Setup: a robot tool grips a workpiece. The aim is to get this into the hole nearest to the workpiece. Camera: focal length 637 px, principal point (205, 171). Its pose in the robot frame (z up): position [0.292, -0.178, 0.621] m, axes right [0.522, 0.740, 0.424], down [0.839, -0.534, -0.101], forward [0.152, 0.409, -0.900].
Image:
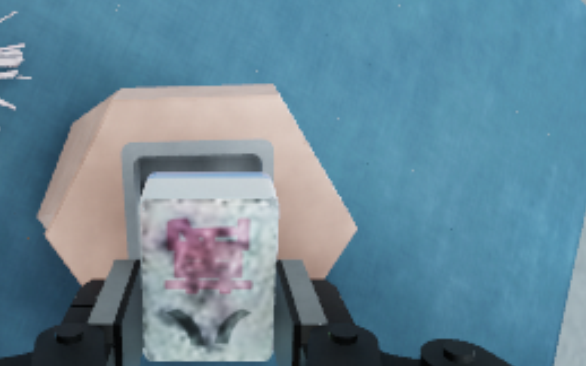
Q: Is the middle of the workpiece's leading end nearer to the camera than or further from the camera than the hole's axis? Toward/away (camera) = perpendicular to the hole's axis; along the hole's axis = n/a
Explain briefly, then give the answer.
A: Leading end at (209, 248), hole at (199, 232)
Gap along the axis ≈ 22.3 mm
Pushed straight in, it lands at (209, 218)
Its miss has a component of 14.2 px nearer to the camera
Scale that way ≈ 3.06 px/mm
Offset = 14.2 / 3.06 = 4.6 mm
Final answer: nearer

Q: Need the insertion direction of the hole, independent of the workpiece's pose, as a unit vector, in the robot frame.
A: [-0.09, 0.56, -0.82]

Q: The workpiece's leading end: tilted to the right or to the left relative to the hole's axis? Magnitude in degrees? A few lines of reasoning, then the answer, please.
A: Leading end at (209, 248)
20 mm back along its center line: (208, 281)
If it were straight, that would be at (208, 282)
The difference has a component of 0.7 px to the right
At about 4.17 px/mm, that's 0.7 / 4.17 = 0.2 mm
Its tail end leans asin(0.2 / 20) = 1° that way, so its leading end points to the left
Final answer: 1 degree left

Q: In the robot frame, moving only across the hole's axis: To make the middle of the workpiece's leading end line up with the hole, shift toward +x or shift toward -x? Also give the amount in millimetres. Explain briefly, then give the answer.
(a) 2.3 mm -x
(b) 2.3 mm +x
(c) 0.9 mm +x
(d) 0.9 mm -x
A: Move to the right ≈ -2.8 mm, along [0.56, 0.71, 0.42]
Move further from the camera ≈ 4.7 mm, along [0.82, -0.43, -0.38]
x: -2.8 × 0.56 + 4.7 × 0.82 = 2.3 mm
Final answer: b

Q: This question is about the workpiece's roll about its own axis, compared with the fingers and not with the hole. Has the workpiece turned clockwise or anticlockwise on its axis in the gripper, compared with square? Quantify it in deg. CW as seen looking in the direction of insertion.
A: 0 degrees

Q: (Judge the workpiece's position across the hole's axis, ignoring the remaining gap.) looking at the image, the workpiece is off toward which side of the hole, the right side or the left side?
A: the right side

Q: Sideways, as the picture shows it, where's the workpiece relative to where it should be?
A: Too far right

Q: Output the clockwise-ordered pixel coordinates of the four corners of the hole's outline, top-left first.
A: (132, 156), (262, 153), (262, 303), (142, 305)

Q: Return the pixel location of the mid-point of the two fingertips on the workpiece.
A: (207, 306)

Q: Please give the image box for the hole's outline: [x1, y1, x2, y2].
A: [132, 153, 262, 305]

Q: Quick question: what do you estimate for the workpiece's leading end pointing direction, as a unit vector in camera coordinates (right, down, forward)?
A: [0.01, -0.28, 0.96]

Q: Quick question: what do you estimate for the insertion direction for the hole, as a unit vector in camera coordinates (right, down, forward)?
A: [0.02, -0.29, 0.96]

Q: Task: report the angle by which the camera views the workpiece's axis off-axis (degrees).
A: 23

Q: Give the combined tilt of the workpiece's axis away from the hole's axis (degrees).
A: 1
